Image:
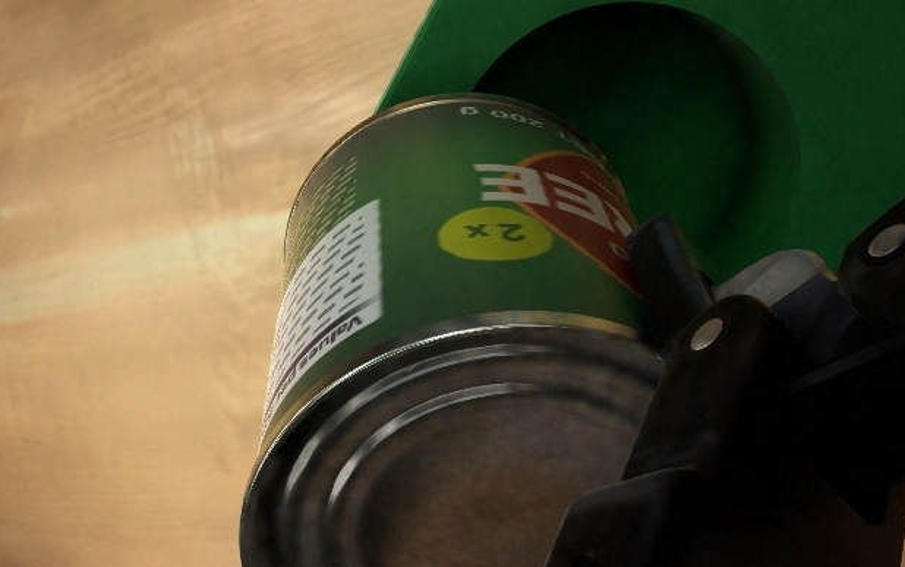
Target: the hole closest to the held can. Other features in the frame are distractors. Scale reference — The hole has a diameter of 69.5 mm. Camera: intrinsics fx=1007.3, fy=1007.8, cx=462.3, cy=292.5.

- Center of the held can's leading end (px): (460, 258)
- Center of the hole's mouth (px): (622, 187)
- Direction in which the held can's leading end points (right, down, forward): [-0.08, -0.51, 0.85]
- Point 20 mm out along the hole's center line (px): (640, 214)
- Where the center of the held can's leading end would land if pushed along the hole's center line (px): (460, 246)
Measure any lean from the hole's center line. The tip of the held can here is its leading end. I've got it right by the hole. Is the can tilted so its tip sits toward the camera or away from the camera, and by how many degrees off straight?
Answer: Tip toward the camera, 12°
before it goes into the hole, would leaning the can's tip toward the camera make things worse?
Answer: yes
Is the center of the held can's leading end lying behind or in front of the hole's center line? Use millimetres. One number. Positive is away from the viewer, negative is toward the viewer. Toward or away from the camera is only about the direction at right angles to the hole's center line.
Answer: 1.4
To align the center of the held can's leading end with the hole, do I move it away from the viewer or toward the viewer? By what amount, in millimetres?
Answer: Toward, 1.4 mm
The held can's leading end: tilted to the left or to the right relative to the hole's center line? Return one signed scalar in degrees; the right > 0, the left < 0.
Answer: 0
